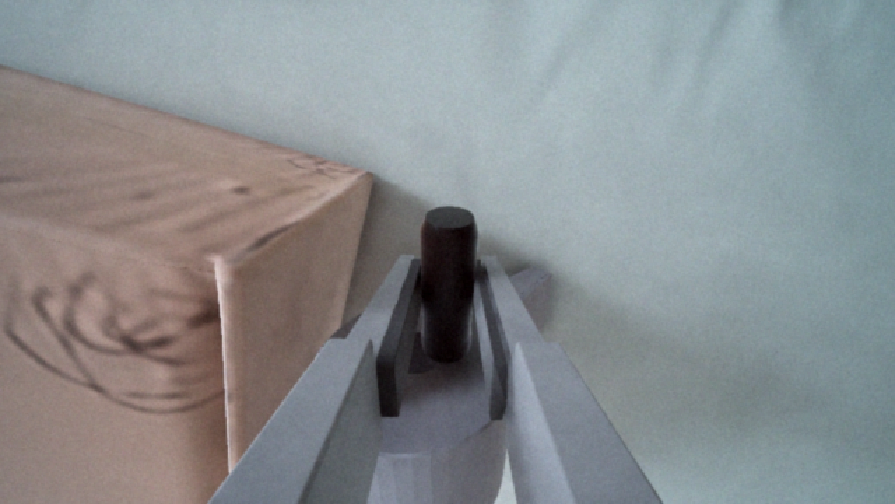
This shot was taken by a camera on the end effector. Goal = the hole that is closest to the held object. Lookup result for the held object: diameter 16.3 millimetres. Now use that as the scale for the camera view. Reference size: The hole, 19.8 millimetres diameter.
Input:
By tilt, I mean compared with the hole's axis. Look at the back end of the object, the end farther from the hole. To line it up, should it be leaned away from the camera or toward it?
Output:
Away
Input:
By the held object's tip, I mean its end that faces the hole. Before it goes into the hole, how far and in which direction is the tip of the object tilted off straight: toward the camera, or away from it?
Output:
11° away from the camera
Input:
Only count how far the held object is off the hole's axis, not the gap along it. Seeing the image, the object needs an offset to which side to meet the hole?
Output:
The left
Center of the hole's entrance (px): (416, 351)
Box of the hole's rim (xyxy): [386, 332, 445, 374]
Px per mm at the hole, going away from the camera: 2.1
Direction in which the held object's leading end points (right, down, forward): [-0.02, 0.83, 0.56]
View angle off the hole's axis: 48 degrees
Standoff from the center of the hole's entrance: 3.9 mm
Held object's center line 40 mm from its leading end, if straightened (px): (446, 228)
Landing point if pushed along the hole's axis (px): (446, 350)
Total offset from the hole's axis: 10.2 mm
